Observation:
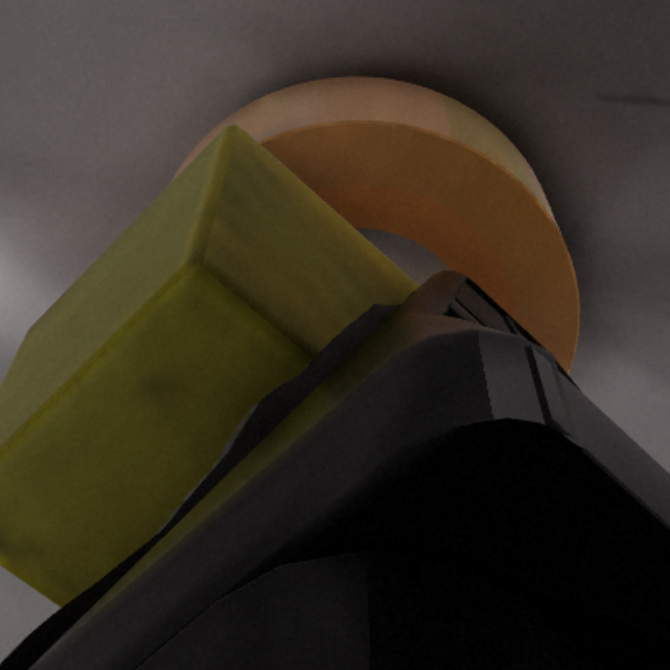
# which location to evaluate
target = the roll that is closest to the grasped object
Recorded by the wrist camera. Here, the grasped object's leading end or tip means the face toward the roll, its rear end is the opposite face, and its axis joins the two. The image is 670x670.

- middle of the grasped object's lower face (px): x=351, y=416
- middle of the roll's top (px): x=356, y=332
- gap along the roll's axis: 21.4 mm
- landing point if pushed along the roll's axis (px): x=348, y=311
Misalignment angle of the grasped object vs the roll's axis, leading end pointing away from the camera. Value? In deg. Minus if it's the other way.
0.8
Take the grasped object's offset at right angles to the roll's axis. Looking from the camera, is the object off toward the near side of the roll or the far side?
Near side
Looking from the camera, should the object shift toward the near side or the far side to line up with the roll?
Far side
